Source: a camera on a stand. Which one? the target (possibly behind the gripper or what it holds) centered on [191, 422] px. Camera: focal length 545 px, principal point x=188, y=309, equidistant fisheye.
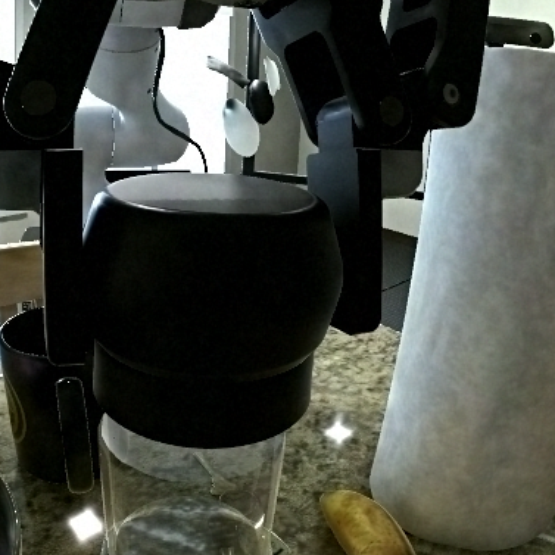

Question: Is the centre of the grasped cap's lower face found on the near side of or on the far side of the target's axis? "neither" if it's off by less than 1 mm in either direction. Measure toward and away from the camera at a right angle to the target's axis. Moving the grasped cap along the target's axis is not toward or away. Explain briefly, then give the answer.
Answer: Bottom at x=202, y=382, target at x=191, y=422
Gap along the axis ≈ 12.5 mm
Pushed straight on, it lands at x=200, y=428
Its miss has a component of 5.6 px to the near side
Scale that way ≈ 2.47 px/mm
Offset = 5.6 / 2.47 = 2.3 mm
Final answer: near side

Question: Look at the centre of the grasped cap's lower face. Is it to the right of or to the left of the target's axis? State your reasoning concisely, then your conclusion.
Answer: Bottom at x=202, y=382, target at x=191, y=422
Gap along the axis ≈ 12.5 mm
Pushed straight on, it lands at x=200, y=428
Its miss has a component of 8.7 px right
Scale that way ≈ 4.31 px/mm
Offset = 8.7 / 4.31 = 2.0 mm
Final answer: right
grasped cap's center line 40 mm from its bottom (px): x=212, y=201
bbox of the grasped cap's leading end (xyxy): [93, 333, 310, 449]
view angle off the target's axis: 55°
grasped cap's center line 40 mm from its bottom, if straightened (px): x=209, y=200
